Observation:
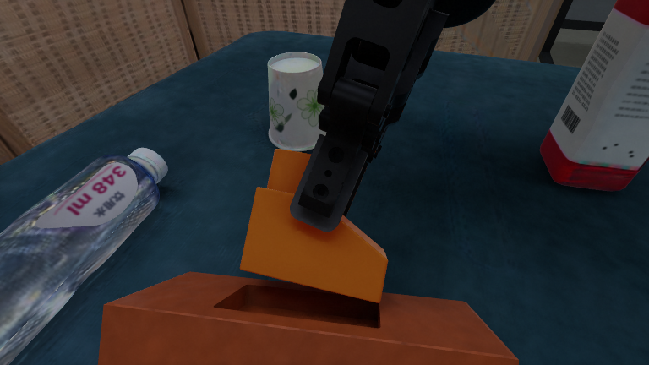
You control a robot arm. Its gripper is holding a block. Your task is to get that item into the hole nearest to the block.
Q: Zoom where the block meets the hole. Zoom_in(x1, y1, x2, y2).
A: zoom_in(130, 75, 420, 365)
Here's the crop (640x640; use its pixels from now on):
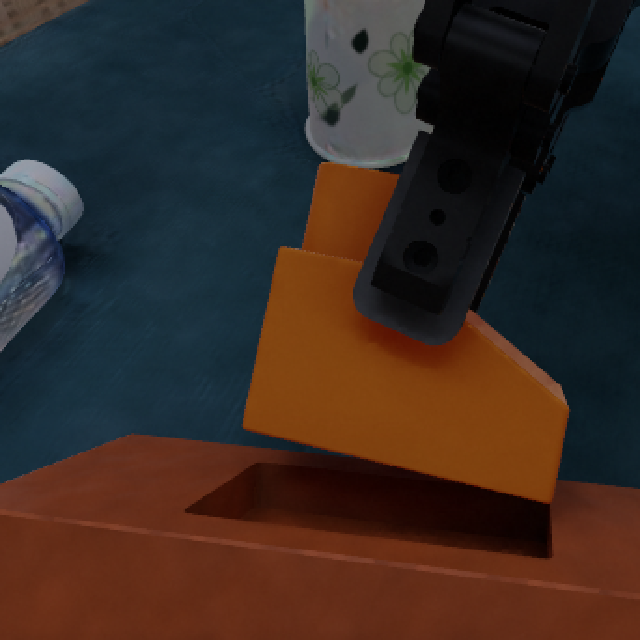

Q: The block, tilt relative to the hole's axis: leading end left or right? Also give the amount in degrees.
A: left, 8°

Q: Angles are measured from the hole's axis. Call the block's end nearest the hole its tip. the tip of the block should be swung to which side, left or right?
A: right

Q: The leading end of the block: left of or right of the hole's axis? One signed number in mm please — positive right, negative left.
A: +4.1

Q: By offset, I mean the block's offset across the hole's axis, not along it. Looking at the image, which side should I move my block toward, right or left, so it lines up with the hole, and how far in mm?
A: Left, 4.1 mm

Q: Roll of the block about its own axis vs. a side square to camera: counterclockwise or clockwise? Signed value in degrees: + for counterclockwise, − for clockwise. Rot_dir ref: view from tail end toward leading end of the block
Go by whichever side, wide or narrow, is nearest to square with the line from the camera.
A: -7

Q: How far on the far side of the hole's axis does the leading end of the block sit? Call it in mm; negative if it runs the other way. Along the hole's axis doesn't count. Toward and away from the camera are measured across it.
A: +14.8

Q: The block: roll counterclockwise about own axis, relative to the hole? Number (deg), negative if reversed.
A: +1

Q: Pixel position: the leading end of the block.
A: (404, 447)

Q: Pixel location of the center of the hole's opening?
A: (381, 502)

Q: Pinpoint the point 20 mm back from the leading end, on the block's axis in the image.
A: (422, 357)

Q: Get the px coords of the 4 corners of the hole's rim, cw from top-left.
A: (180, 512), (257, 461), (549, 494), (553, 559)

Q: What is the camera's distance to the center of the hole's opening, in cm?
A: 14.6 cm

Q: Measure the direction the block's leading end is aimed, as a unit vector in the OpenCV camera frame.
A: [-0.19, 0.98, -0.05]

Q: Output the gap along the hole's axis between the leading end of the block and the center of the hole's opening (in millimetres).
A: 7.2 mm

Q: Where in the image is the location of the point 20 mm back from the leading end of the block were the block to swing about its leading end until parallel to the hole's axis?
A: (410, 355)

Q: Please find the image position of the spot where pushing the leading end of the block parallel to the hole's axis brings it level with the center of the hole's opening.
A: (402, 480)
